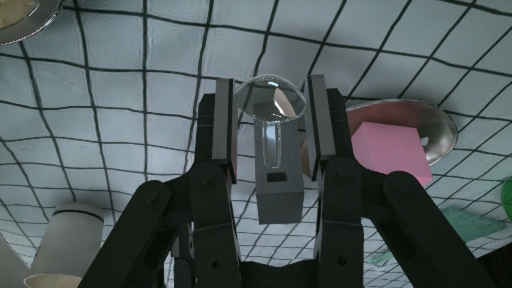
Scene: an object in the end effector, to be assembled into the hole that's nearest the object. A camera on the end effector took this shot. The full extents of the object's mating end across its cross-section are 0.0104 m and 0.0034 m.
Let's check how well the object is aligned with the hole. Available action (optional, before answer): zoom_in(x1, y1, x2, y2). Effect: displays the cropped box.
zoom_in(230, 110, 330, 210)
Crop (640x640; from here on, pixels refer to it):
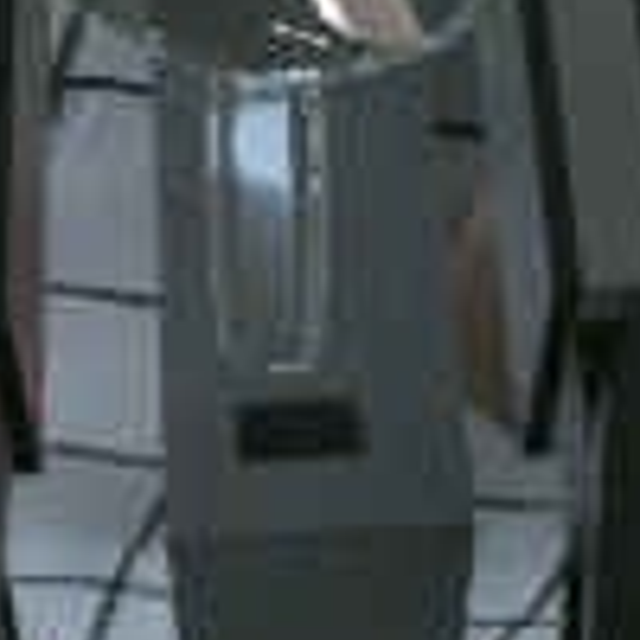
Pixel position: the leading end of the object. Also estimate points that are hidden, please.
[271, 356]
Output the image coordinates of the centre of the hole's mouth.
[297, 428]
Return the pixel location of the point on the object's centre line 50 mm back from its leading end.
[269, 202]
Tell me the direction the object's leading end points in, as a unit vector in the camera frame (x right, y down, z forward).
[0.04, 0.32, 0.95]
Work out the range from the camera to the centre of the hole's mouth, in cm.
26.9 cm
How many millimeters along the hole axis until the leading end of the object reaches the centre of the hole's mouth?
5.5 mm
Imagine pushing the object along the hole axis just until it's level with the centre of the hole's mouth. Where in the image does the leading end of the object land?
[272, 382]
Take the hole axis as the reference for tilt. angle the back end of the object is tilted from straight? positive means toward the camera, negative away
+15°
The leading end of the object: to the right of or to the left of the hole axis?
Left
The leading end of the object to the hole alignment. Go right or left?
Right
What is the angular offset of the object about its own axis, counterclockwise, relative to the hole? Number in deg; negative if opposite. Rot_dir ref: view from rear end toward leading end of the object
-9
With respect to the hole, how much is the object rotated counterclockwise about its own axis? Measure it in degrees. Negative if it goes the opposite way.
-9
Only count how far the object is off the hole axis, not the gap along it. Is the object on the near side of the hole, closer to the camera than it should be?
No
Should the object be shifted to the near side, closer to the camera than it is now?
Yes
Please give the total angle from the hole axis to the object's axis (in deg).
15°
